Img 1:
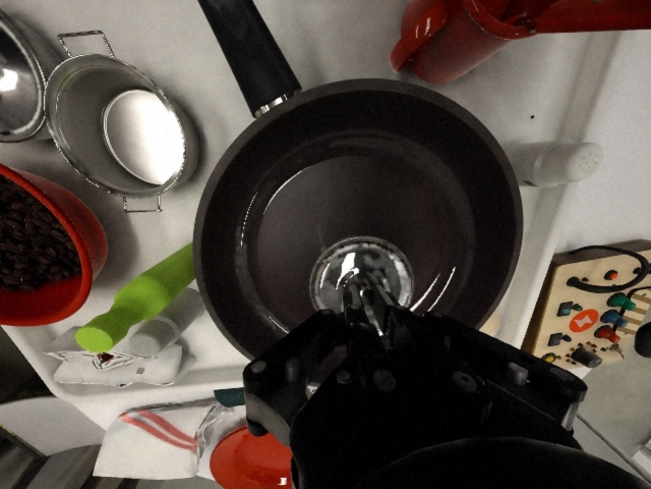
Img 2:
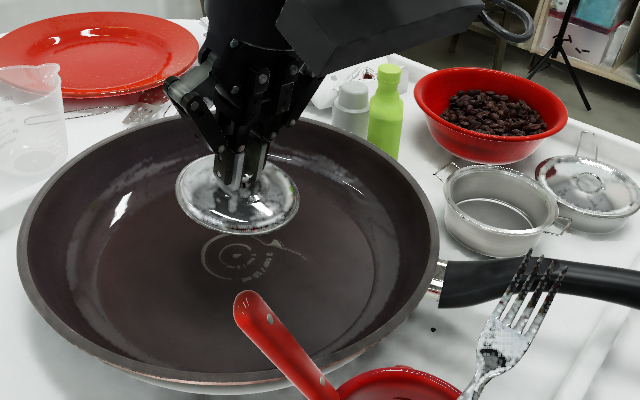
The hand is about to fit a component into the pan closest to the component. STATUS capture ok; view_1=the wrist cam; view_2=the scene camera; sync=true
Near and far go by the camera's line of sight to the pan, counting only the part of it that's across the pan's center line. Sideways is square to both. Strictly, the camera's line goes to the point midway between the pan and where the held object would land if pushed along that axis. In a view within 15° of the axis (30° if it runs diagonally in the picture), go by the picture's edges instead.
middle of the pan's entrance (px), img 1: [361, 276]
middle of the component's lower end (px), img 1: [361, 286]
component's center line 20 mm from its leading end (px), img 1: [365, 296]
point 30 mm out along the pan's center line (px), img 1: [369, 294]
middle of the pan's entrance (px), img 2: [238, 209]
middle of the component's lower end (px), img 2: [238, 192]
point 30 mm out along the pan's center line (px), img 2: [237, 178]
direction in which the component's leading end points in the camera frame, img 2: [-0.21, 0.74, 0.64]
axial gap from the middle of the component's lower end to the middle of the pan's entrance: 12.9 mm
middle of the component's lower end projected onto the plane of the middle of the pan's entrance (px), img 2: [238, 205]
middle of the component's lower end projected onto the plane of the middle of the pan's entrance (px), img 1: [358, 279]
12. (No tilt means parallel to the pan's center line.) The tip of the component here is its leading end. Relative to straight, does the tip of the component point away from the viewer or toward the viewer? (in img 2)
away
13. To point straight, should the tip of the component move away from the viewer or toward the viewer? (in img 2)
toward
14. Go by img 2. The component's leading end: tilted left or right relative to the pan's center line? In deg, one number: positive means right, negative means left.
-8
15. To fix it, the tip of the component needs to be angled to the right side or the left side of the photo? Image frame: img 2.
It needs to be angled to the right side.
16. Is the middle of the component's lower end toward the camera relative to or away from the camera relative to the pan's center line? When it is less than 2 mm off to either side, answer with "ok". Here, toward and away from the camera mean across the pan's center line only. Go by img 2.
away
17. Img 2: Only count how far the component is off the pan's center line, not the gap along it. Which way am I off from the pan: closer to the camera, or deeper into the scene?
Deeper into the scene.
